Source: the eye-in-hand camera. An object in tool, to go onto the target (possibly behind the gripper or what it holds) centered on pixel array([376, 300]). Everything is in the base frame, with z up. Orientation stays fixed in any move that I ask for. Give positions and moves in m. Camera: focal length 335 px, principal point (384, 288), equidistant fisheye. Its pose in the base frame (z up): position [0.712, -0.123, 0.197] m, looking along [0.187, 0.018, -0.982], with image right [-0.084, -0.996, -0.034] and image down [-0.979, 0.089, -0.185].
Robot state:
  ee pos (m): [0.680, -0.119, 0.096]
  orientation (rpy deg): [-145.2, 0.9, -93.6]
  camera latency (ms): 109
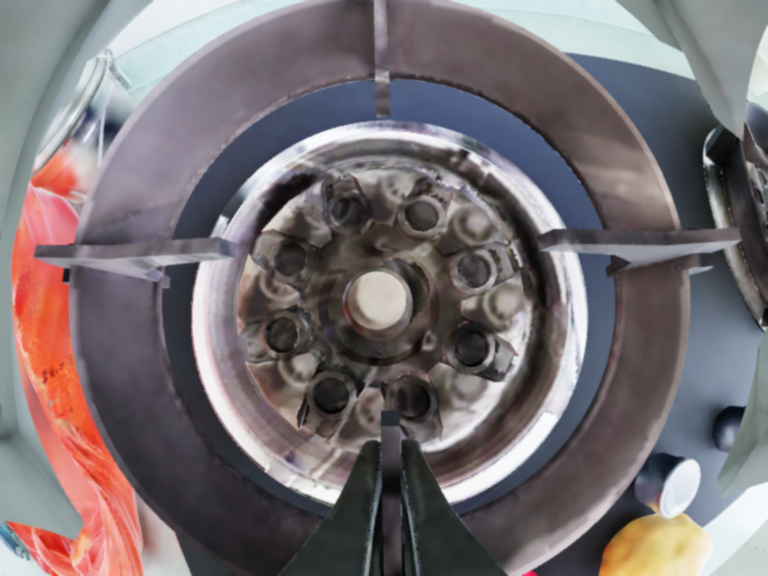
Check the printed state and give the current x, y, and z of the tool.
[0.680, -0.119, 0.096]
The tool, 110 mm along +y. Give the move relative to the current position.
[0.000, 0.110, 0.000]
